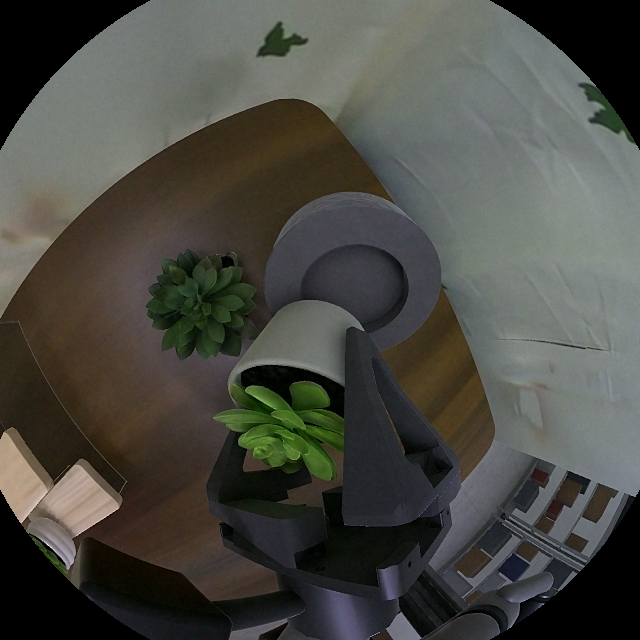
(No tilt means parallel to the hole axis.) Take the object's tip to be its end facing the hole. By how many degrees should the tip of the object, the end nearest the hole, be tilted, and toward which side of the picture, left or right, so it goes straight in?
10.2° to the left

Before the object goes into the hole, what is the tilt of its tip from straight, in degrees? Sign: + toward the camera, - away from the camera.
-2.9°

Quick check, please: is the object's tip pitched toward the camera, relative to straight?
No

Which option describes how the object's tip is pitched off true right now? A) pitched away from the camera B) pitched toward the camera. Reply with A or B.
A

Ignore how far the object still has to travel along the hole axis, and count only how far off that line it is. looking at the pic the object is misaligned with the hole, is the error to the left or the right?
to the left

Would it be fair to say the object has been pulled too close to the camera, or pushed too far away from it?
pushed
